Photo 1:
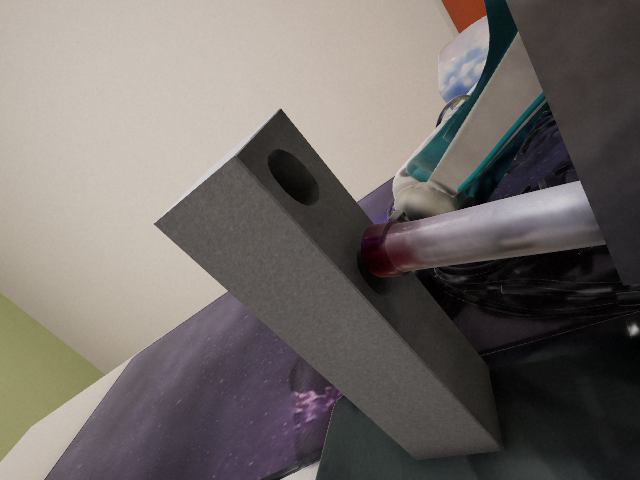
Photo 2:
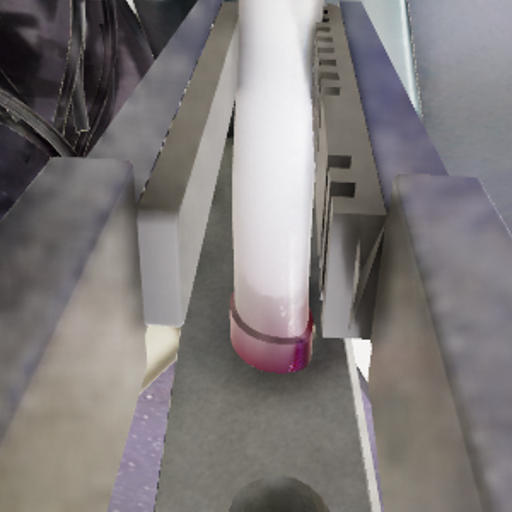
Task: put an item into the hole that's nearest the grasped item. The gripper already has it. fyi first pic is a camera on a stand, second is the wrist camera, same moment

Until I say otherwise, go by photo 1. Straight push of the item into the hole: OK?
Not yet. Tilt the item's back end 14° toward the top of the picture and 8° further from the camera, pivoting on its leading end. Shift the item 4.5 mm toward the bottom of the picture and 2.9 mm further from the camera. Then guide it straight in.
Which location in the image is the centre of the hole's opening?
(375, 270)
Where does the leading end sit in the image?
(377, 251)
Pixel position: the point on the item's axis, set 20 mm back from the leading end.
(451, 238)
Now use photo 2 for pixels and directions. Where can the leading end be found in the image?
(270, 341)
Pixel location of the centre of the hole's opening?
(274, 333)
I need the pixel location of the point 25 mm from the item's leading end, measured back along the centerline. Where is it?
(276, 219)
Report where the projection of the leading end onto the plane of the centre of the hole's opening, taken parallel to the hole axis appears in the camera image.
(275, 357)
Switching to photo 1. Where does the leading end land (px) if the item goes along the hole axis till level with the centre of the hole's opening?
(364, 257)
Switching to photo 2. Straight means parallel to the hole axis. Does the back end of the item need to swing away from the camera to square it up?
No
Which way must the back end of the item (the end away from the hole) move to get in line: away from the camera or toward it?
Toward it
